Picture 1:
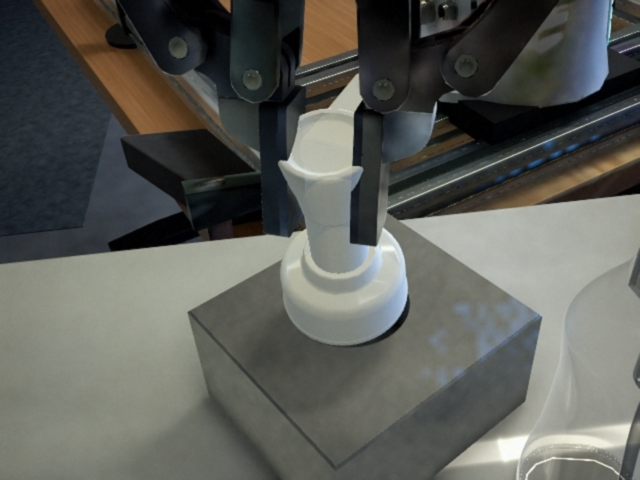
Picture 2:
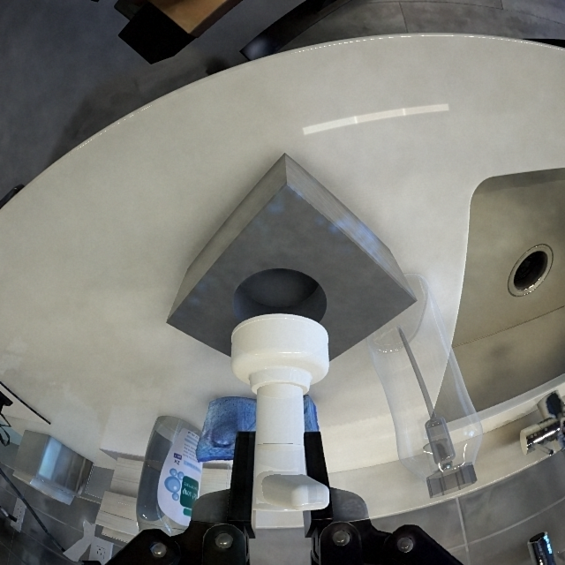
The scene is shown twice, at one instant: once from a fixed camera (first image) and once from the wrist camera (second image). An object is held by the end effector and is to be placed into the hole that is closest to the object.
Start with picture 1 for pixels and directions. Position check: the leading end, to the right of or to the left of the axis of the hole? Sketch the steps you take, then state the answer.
Leading end at (345, 291), hole at (349, 302)
Gap along the axis ≈ 12.9 mm
Pushed straight in, it lands at (346, 317)
Its miss has a component of 4.1 px to the left
Scale that way ≈ 2.84 px/mm
Offset = 4.1 / 2.84 = 1.4 mm
=> left
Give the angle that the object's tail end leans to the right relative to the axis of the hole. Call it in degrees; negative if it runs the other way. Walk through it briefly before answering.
Leading end at (345, 291)
50 mm back along its center line: (330, 193)
If it were straight, that would be at (338, 168)
The difference has a component of 8.8 px to the left
At about 3.49 px/mm, that's 8.8 / 3.49 = 2.5 mm
Its tail end leans asin(2.5 / 50) = 3° that way, so its leading end points to the right
=> -3
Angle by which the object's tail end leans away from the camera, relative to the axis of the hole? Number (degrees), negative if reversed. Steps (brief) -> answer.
Leading end at (345, 291)
50 mm back along its center line: (330, 193)
If it were straight, that would be at (338, 168)
The difference has a component of 21.2 px nearer to the camera
At about 2.02 px/mm, that's 21.2 / 2.02 = 10.5 mm
Its tail end leans asin(10.5 / 50) = 12° that way, so its leading end points further from the camera
=> -12
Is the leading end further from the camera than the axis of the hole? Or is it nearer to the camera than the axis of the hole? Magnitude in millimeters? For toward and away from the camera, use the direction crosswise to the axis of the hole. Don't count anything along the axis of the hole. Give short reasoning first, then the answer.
Picture 1: leading end at (345, 291), hole at (349, 302)
Picture 2: leading end at (279, 339), hole at (279, 307)
Let g be the gap along the axis, d the offset away from picture 1's camera, and s the offset to the right in picture 1
s ≈ -1.4 mm
In picture 1 it looks 3.8 mm out along the axis: 0.7 g + 0.71 d = 3.8
In picture 2 it looks 14.3 mm out along the axis: 0.68 g - 0.72 d - 0.14 s = 14.3
Solving: g = 12.9 mm, d = -7.4 mm
=> 7.4 mm nearer
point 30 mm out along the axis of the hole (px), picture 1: (346, 237)
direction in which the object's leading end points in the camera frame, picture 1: [0.11, 0.61, 0.79]
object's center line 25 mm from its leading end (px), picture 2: (279, 394)
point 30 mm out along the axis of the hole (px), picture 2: (279, 361)
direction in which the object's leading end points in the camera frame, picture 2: [0.00, -0.77, 0.64]
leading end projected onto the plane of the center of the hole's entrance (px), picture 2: (279, 319)
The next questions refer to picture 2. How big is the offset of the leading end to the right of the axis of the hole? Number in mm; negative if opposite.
0.0
